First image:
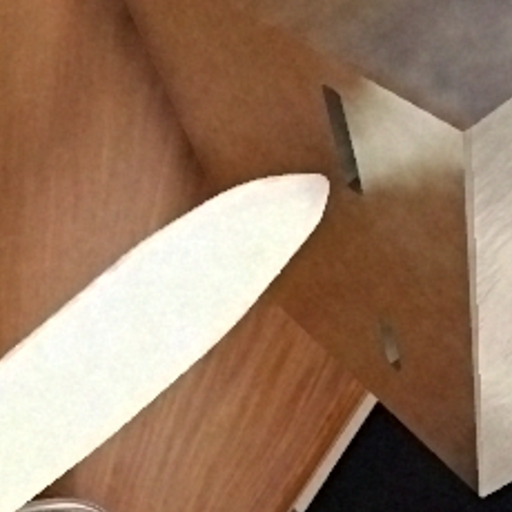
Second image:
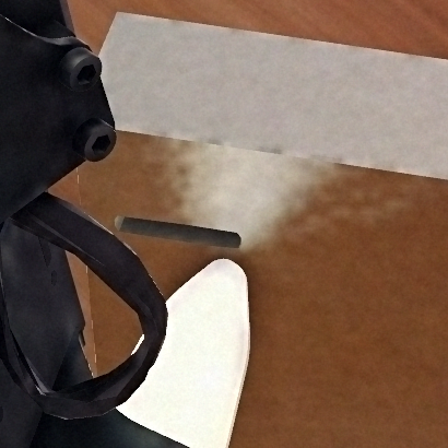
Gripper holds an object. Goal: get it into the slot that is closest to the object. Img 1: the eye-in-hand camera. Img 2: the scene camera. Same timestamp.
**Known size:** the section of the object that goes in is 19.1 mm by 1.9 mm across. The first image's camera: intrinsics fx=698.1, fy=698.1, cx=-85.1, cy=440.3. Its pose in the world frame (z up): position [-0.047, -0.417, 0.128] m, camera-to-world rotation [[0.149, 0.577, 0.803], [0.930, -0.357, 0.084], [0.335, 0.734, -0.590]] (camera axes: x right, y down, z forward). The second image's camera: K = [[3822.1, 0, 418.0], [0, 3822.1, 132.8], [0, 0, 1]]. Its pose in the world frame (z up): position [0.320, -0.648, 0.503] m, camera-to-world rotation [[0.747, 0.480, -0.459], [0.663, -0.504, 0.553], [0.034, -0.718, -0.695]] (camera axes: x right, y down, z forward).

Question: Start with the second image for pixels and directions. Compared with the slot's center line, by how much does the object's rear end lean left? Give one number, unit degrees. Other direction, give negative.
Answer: 1

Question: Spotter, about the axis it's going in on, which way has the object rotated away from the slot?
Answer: Counterclockwise

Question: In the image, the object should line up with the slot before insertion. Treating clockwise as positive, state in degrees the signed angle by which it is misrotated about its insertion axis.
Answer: -21°

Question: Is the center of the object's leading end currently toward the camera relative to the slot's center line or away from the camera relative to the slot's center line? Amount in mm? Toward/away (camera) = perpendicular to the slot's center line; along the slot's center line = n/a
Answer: away, 0.4 mm
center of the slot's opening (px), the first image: [343, 143]
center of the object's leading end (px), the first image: [327, 180]
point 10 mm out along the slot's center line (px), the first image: [277, 195]
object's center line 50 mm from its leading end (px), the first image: [55, 387]
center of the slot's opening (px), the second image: [177, 232]
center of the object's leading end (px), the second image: [224, 260]
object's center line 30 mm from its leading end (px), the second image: [173, 393]
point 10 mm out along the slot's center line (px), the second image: [161, 275]
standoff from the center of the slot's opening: 1.8 mm
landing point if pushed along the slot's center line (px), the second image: [227, 252]
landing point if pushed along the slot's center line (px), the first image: [338, 172]

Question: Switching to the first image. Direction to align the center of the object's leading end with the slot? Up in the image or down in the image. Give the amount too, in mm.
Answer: up, 2.7 mm
